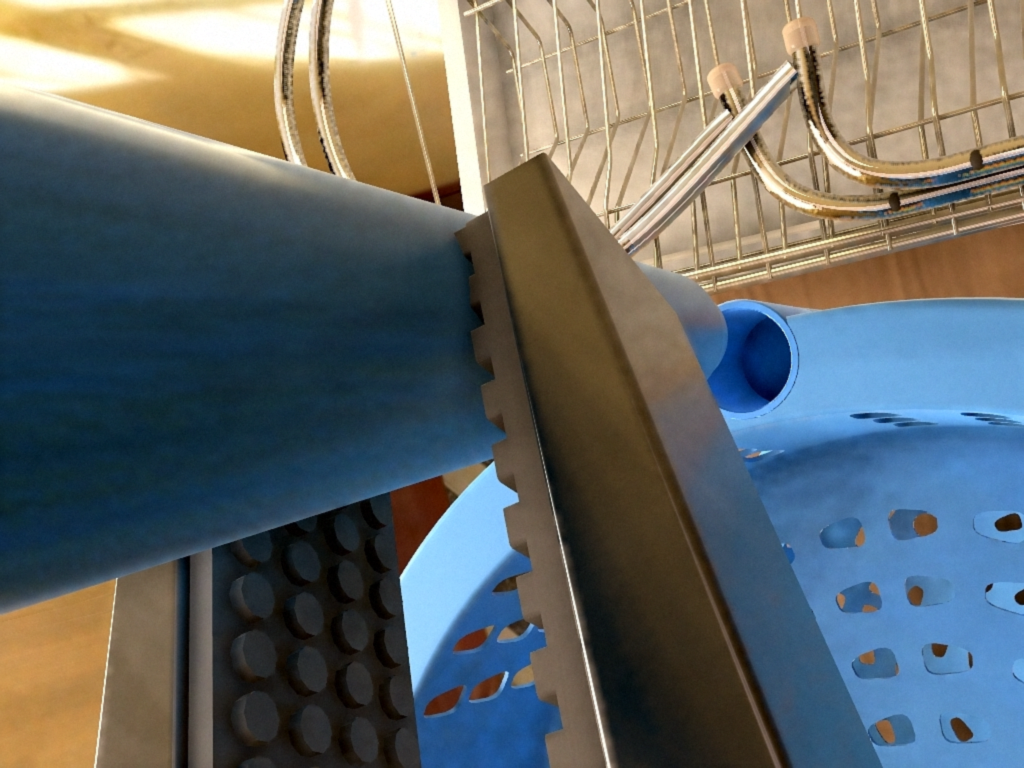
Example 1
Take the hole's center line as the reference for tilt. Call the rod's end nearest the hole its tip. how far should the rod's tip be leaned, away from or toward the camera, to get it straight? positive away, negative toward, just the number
-13°

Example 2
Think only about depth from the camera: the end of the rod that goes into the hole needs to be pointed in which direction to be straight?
Toward the camera

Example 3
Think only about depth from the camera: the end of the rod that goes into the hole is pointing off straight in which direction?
Away from the camera

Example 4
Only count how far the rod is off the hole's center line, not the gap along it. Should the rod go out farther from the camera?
No

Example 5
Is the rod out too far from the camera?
Yes

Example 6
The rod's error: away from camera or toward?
Away from the camera.

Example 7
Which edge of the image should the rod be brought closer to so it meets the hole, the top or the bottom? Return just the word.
bottom
